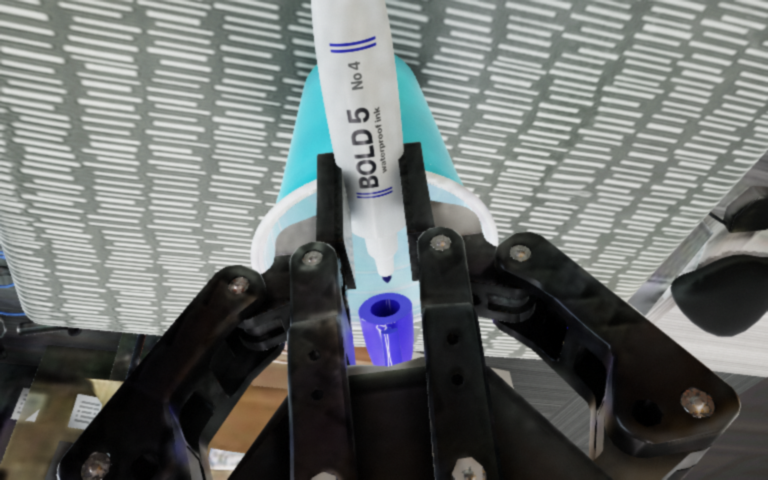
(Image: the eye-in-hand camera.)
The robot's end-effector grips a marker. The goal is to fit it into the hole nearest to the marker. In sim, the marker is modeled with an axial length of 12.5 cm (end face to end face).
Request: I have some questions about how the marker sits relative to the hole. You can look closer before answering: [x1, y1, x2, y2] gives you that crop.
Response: [340, 240, 450, 350]
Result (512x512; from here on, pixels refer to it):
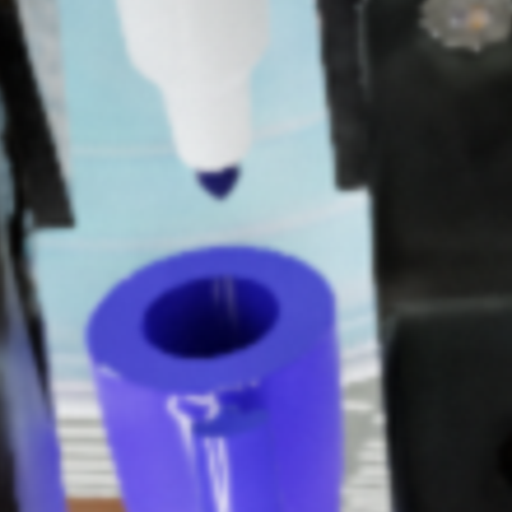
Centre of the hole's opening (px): [210, 318]
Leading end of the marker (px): [221, 197]
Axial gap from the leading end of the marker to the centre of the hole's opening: 16.5 mm
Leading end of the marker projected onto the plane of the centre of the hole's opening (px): [237, 315]

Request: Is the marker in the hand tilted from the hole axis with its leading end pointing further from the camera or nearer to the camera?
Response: Further

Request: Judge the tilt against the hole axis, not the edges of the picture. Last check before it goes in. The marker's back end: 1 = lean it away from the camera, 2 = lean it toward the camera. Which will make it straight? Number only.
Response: 1
